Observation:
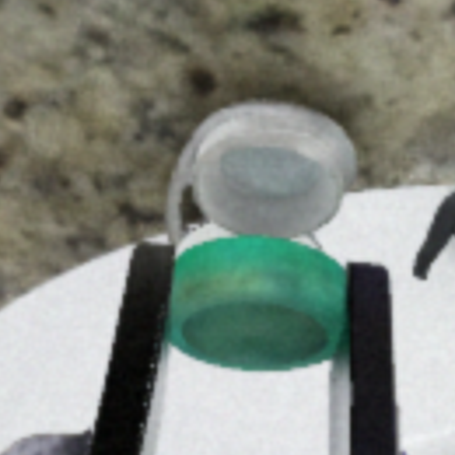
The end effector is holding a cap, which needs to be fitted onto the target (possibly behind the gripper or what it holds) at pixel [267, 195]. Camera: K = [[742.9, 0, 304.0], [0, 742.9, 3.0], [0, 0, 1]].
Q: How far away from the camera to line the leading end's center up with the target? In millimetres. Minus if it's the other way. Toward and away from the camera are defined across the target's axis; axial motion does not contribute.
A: -7.3
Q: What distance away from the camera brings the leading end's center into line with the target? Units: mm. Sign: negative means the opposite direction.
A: -7.3
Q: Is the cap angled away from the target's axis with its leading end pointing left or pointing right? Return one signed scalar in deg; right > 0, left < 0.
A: -1
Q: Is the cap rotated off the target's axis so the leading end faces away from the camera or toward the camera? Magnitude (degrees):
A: toward, 7°
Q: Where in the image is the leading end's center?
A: (259, 281)
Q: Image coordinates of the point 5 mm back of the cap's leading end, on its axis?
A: (256, 311)
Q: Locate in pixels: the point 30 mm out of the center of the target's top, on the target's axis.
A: (251, 361)
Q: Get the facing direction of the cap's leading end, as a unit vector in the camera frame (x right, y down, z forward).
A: [0.03, -0.68, 0.73]
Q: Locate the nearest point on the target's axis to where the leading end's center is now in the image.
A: (261, 255)
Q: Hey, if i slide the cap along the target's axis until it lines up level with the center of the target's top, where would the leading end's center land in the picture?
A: (264, 221)
